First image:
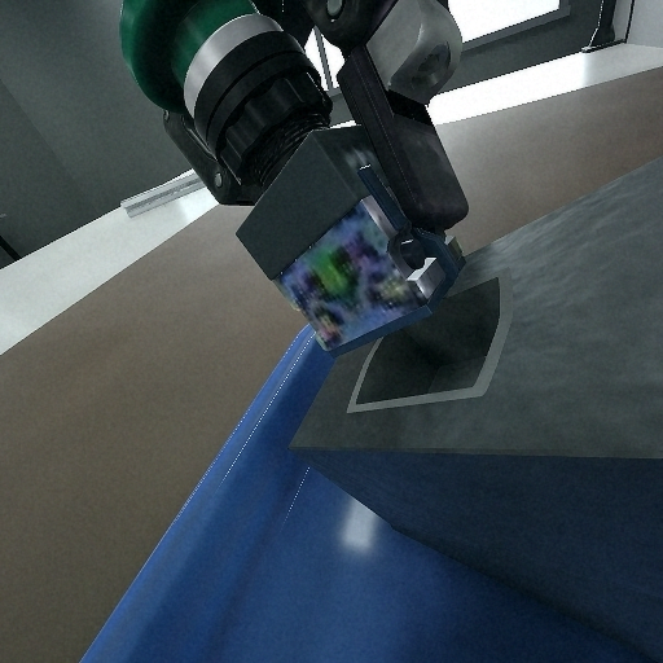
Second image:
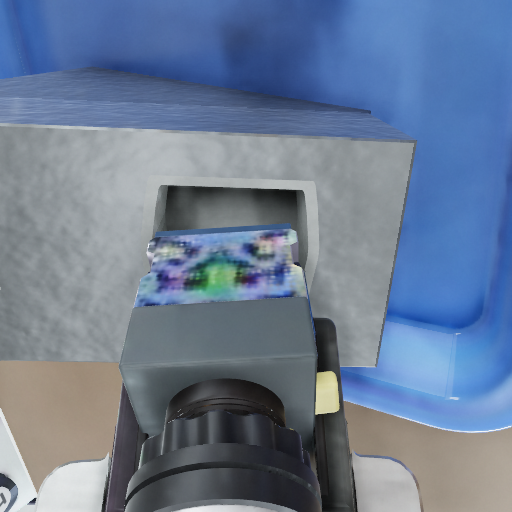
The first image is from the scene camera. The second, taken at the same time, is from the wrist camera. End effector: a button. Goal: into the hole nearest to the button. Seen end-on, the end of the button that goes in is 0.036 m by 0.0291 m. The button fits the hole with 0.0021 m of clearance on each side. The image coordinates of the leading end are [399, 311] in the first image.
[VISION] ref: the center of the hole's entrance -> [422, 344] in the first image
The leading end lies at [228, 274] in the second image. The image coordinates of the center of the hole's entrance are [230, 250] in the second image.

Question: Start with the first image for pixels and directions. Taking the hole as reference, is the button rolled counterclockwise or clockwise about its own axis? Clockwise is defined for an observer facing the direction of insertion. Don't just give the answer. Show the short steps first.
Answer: Across its leading end, its midline runs from [353, 334] to [462, 280]
Matched to the hole, that would run from [356, 330] to [459, 283]
So it's rolled about 6° counterclockwise
Answer: Counterclockwise
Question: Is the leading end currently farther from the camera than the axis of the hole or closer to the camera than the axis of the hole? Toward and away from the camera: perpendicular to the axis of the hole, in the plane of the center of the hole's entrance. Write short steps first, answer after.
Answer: The first image: leading end at [399, 311], hole at [422, 344]
The second image: leading end at [228, 274], hole at [230, 250]
Let g be the gap along the axis, d the offset away from the first image's camera, and s the offset to the right in the first image
s ≈ 1.5 mm
In the first image it looks 9.8 mm out along the axis: 0.87 g + 0.49 d - 0.01 s = 9.8
In the second image it looks -0.2 mm across the axis (right is positive): 0.69 d - 0.72 s = -0.2
Solving: g = 10.6 mm, d = 1.3 mm
Answer: Farther
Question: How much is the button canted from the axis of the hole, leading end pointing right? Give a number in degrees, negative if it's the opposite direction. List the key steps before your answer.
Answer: Leading end at [399, 311]
50 mm back along its center line: [277, 135]
If it were straight, that would be at [242, 148]
The difference has a component of 37.4 px right
At about 4.77 px/mm, that's 37.4 / 4.77 = 7.8 mm
Its back end leans asin(7.8 / 50) = 9° that way, so its leading end points left
Answer: -9
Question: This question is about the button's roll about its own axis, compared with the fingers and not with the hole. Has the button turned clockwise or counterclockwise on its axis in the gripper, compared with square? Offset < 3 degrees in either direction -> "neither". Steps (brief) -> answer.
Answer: Across its leading end, its midline runs from [353, 334] to [462, 280]
Square in the fingers, that would run from [355, 332] to [460, 282]
So it's rolled about 4° counterclockwise
Answer: Counterclockwise
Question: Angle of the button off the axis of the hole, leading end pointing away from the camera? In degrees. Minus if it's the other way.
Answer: -11
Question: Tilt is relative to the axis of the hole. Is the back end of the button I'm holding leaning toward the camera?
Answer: No.
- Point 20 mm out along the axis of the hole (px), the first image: [370, 290]
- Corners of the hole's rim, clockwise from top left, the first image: [388, 322], [508, 272], [486, 385], [349, 405]
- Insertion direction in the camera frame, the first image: [0.70, 0.65, 0.29]
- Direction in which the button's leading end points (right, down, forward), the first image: [0.59, 0.80, 0.14]
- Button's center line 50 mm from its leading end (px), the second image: [224, 478]
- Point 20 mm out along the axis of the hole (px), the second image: [229, 285]
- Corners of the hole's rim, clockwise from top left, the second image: [149, 184], [313, 190], [302, 308], [154, 304]
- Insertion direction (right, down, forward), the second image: [-0.03, -0.40, 0.91]
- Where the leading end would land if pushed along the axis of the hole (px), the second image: [229, 257]
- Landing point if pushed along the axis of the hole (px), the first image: [425, 338]
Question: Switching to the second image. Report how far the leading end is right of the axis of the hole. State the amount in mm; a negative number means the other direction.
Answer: -0.2
